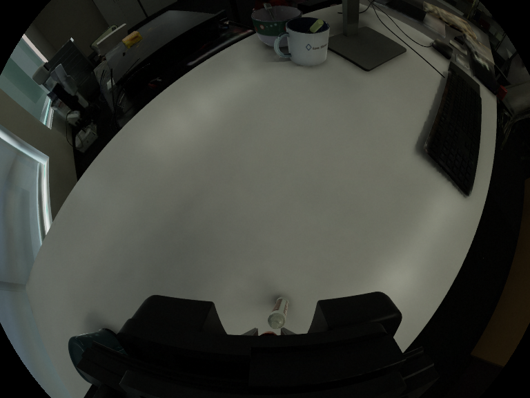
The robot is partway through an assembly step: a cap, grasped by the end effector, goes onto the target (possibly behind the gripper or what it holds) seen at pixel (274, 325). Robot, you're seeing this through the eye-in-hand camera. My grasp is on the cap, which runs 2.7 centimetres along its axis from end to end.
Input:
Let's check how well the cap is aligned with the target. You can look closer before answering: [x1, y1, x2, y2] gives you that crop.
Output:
[220, 280, 320, 380]
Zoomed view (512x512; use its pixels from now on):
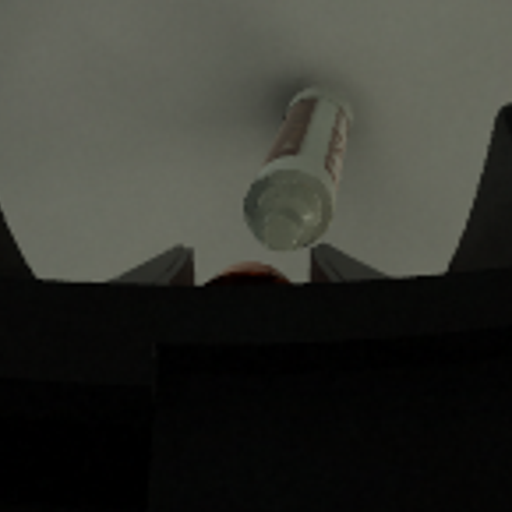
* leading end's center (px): (252, 304)
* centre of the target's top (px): (280, 234)
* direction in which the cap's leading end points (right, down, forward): [0.08, 0.46, 0.88]
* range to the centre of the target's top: 19.3 cm
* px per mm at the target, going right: 5.7
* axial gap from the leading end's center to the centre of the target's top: 22.9 mm
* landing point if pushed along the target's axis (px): (264, 259)
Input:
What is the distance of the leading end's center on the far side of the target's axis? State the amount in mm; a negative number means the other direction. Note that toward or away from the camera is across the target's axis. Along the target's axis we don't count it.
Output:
5.4
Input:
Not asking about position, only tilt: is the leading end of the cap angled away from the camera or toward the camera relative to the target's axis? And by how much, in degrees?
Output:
Unclear from this view: probably between 13° toward and 19° away. A closer look or another angle would help.
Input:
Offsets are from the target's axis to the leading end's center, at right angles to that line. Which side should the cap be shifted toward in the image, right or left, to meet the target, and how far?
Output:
Right, 1.7 mm
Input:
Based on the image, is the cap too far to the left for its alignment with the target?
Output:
Yes
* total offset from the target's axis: 5.7 mm
